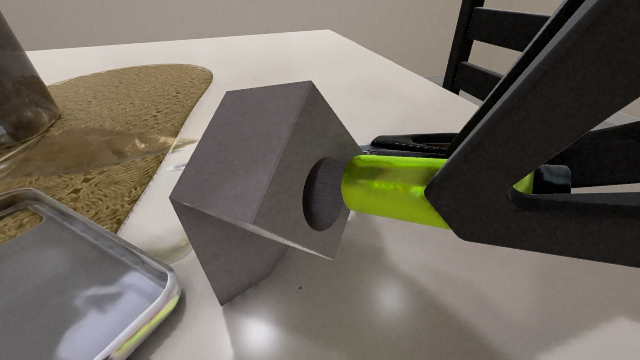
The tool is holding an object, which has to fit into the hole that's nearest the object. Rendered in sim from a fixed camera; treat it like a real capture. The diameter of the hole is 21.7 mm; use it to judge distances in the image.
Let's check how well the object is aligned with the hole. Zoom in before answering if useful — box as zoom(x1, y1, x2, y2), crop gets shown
zoom(240, 70, 440, 270)
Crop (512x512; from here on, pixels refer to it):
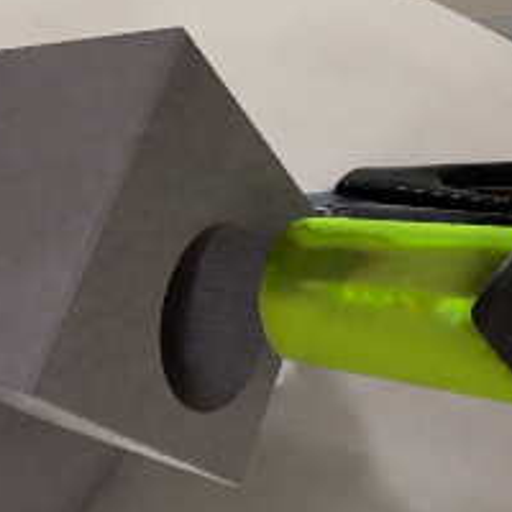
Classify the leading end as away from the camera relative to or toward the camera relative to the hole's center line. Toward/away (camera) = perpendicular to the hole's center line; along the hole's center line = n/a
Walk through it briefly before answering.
Leading end at (292, 288), hole at (221, 317)
Gap along the axis ≈ 3.2 mm
Pushed straight in, it lands at (269, 285)
Its miss has a component of 42.2 px away from the camera
Scale that way ≈ 4.49 px/mm
Offset = 42.2 / 4.49 = 9.4 mm
So: away
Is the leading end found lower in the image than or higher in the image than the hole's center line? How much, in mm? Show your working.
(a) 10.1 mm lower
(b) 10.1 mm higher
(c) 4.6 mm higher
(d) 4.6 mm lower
Leading end at (292, 288), hole at (221, 317)
Gap along the axis ≈ 3.2 mm
Pushed straight in, it lands at (269, 285)
Its miss has a component of 39.0 px up in the image
Scale that way ≈ 8.49 px/mm
Offset = 39.0 / 8.49 = 4.6 mm
So: c
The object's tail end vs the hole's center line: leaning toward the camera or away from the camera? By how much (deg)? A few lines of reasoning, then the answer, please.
If it were straight, the object would be seen about 62° from end-on
It's seen about 61° from end-on
Its tail end leans 62 - 61 = 1° toward the camera, so its leading end points away from the camera
So: toward, 1°
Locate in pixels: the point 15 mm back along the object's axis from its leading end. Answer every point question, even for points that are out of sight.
(414, 303)
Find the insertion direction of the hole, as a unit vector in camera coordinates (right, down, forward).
[-0.80, -0.11, 0.58]
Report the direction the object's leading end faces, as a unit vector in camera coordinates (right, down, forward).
[-0.80, -0.10, 0.59]
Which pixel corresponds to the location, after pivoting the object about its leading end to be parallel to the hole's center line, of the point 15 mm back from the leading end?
(414, 305)
